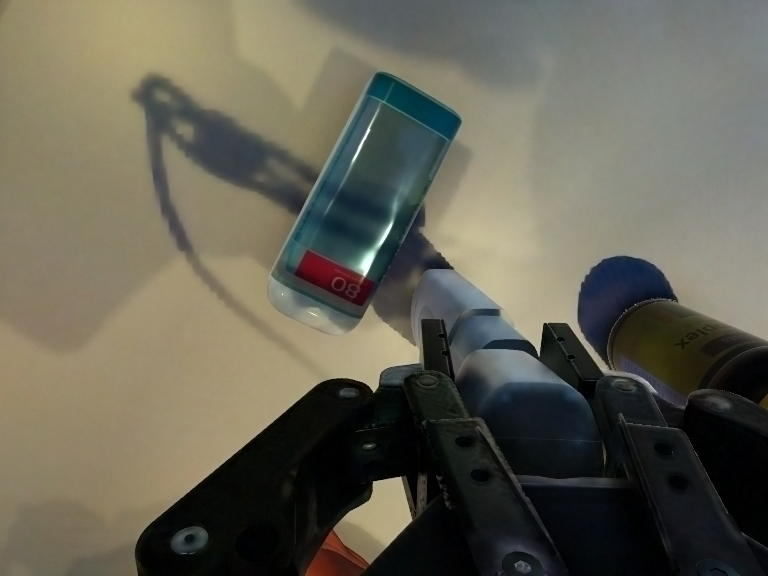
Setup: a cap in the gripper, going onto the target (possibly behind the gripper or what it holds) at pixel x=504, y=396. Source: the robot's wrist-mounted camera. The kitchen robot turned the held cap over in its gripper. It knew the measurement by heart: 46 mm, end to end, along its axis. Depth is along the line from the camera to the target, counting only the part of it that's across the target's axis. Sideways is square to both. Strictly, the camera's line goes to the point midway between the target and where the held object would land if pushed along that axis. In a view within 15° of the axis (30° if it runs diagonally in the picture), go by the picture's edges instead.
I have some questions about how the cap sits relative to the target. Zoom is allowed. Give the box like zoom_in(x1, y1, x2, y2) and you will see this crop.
zoom_in(360, 230, 700, 570)
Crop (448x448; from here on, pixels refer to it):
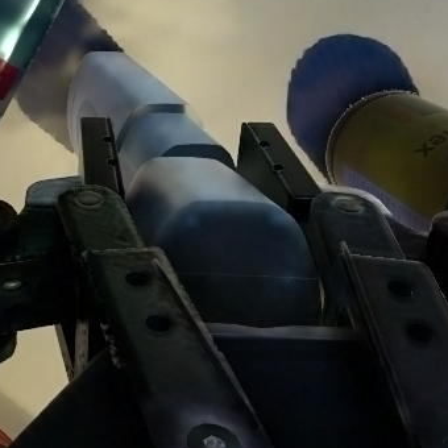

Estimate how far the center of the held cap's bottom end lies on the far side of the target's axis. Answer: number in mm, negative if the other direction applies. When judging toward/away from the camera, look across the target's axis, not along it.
-6.3

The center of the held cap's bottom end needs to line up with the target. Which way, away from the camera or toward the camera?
Away

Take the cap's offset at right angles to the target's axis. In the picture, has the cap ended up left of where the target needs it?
Yes

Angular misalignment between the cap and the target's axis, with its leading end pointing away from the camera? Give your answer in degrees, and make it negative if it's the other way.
+14

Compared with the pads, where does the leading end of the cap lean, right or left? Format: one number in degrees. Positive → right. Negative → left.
0
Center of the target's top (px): x=189, y=219
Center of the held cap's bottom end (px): x=179, y=257
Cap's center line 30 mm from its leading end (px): x=209, y=307
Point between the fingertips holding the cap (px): x=172, y=157
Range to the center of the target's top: 18.7 cm
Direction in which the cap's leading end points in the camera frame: [0.03, -0.05, 1.00]
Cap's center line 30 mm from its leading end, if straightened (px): x=233, y=337
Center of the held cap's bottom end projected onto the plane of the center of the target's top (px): x=153, y=217
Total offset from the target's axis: 9.5 mm
